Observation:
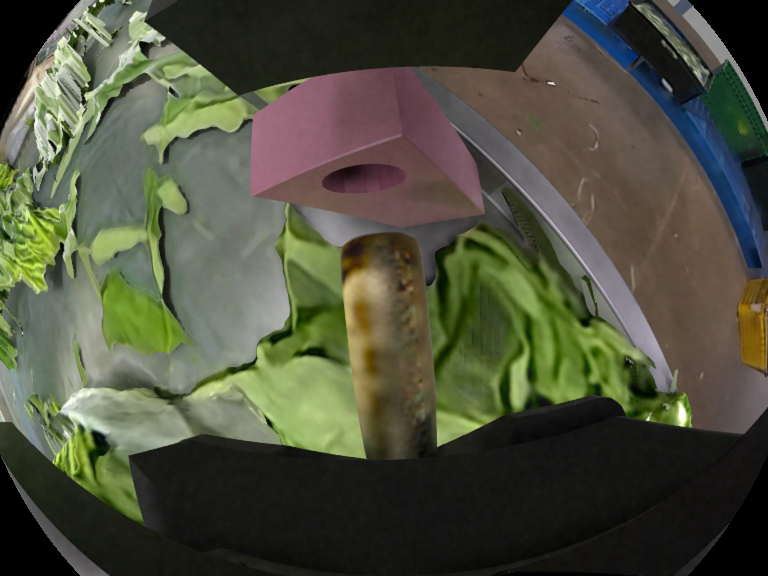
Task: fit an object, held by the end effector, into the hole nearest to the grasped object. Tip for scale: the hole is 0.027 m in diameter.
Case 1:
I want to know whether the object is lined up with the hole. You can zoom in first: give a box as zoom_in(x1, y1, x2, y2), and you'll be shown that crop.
zoom_in(110, 90, 540, 520)
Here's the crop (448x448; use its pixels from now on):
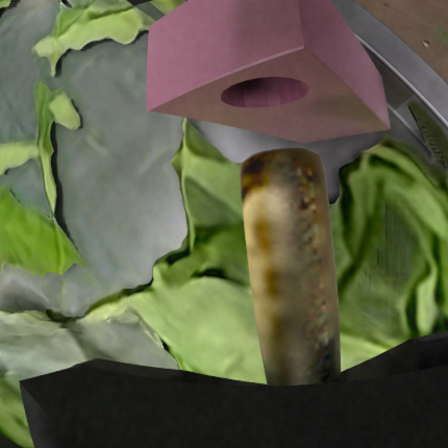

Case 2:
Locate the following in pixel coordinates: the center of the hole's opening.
(264, 94)

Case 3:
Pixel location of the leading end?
(280, 156)

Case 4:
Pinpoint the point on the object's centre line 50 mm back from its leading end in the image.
(297, 318)

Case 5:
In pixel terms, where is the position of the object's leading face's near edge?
(279, 146)

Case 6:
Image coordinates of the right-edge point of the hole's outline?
(309, 90)

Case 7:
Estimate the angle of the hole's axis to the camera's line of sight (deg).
70 deg

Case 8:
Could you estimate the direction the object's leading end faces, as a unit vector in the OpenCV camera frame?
[-0.11, -0.99, 0.04]

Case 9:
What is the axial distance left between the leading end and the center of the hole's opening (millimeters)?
19.4 mm

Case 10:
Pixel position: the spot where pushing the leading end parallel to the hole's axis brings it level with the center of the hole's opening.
(273, 95)

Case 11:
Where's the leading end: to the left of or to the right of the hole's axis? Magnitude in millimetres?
Right, 2.8 mm

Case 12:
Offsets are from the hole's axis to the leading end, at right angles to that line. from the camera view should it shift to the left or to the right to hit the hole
to the left

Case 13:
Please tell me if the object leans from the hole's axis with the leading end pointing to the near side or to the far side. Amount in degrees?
Far side, 5 deg

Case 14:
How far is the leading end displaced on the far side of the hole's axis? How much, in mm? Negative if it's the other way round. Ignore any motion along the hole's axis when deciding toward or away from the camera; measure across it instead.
+2.3

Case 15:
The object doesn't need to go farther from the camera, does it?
No, it doesn't.
